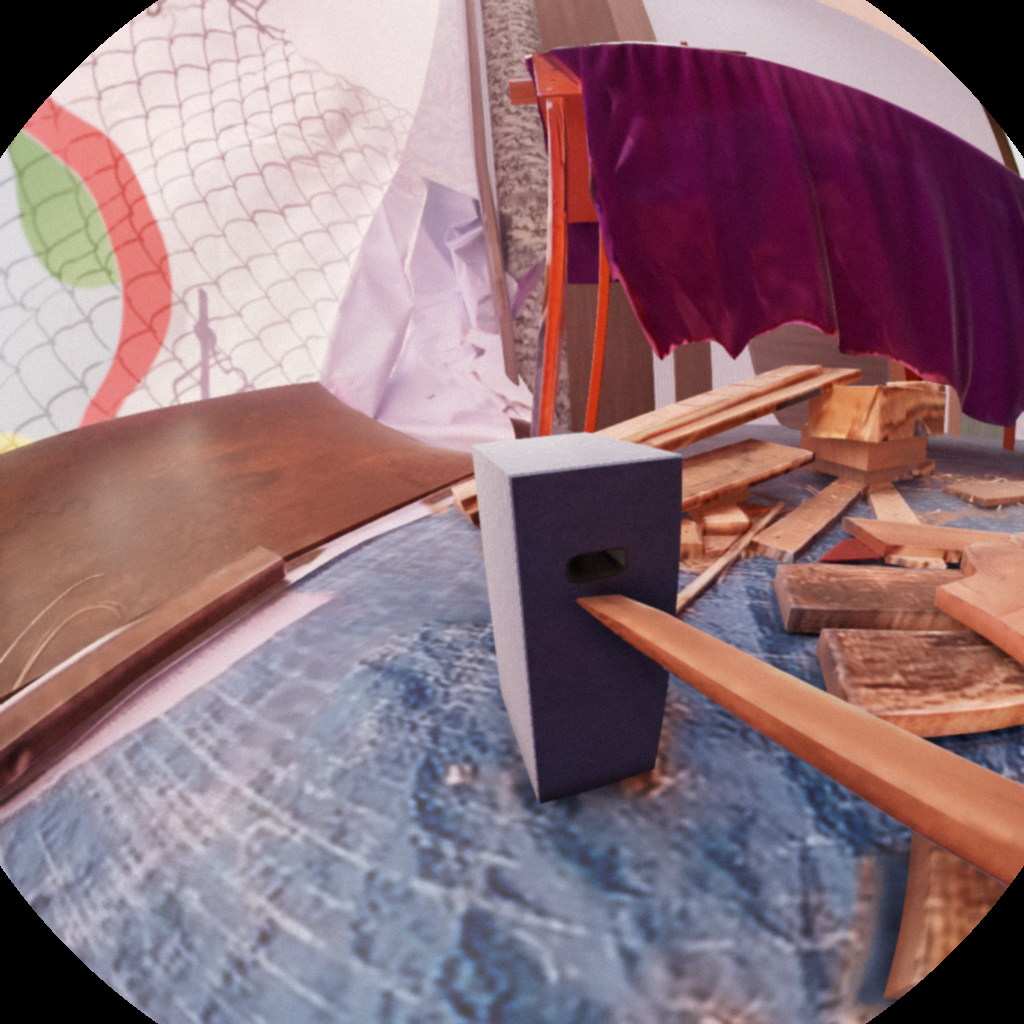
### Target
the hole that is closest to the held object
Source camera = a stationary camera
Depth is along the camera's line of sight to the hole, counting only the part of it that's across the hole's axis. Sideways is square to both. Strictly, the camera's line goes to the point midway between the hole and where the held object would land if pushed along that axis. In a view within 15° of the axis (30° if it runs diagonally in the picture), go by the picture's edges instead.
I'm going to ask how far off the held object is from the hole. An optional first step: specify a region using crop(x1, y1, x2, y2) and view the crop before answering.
crop(490, 440, 750, 700)
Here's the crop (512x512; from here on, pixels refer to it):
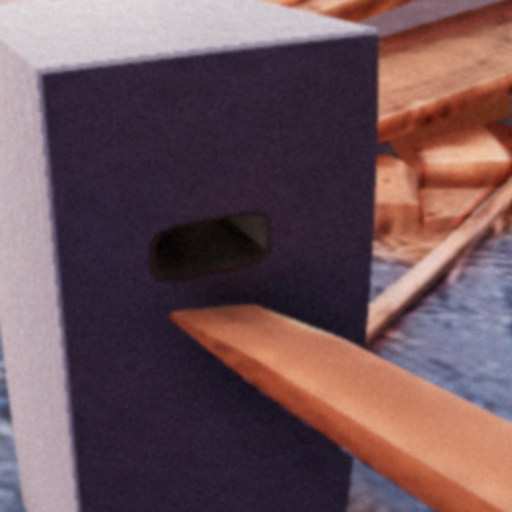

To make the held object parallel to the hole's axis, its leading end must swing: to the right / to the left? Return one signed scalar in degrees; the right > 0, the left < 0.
+10

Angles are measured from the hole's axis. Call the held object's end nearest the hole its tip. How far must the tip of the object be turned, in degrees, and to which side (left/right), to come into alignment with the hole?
10 degrees, right

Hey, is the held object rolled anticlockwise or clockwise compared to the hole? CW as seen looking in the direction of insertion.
Clockwise

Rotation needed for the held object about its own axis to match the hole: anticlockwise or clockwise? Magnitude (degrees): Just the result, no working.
Anticlockwise, 12°

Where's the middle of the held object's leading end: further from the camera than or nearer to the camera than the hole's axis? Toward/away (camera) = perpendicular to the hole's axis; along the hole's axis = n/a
Further
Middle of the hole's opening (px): (212, 246)
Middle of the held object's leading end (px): (213, 311)
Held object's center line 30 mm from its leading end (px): (434, 447)
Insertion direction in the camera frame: [-0.22, -0.25, 0.94]
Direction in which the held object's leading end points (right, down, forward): [-0.37, -0.17, 0.91]
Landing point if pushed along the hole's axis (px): (205, 302)
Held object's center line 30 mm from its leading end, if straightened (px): (377, 490)
